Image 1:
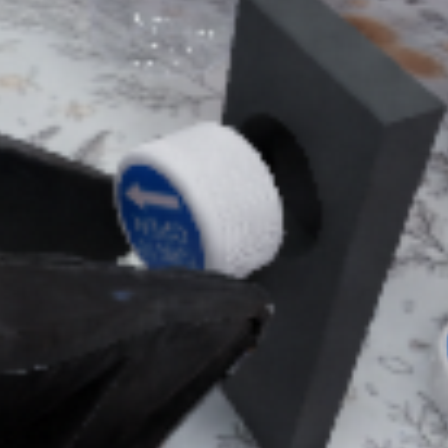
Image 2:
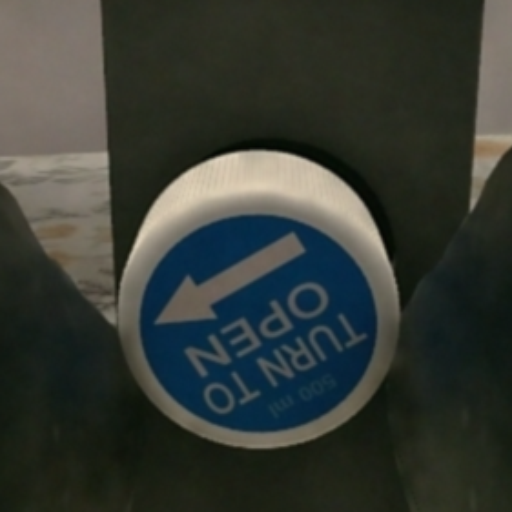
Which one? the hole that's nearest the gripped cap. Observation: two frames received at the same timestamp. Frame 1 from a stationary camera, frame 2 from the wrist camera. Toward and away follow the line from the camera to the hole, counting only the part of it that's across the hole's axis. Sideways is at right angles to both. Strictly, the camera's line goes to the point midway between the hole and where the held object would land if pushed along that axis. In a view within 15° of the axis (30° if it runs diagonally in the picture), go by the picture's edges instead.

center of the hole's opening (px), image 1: [274, 187]
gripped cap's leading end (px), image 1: [230, 194]
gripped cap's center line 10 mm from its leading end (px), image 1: [186, 215]
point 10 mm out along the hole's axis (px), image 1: [230, 202]
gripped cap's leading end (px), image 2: [258, 270]
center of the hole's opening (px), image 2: [274, 253]
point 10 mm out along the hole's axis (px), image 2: [261, 283]
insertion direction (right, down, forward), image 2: [0.21, -0.26, 0.94]
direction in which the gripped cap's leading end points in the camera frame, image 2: [0.04, -0.25, 0.97]
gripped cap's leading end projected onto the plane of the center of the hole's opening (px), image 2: [271, 240]
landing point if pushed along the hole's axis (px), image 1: [275, 180]

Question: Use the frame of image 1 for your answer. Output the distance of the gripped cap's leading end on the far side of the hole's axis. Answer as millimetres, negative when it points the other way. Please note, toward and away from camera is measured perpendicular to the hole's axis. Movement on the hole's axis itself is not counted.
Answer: -1.1

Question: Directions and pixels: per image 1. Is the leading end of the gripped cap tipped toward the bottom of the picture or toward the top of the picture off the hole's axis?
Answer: up

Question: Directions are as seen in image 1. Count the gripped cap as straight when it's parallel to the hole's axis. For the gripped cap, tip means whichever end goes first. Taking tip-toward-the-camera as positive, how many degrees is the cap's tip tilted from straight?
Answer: -7 degrees
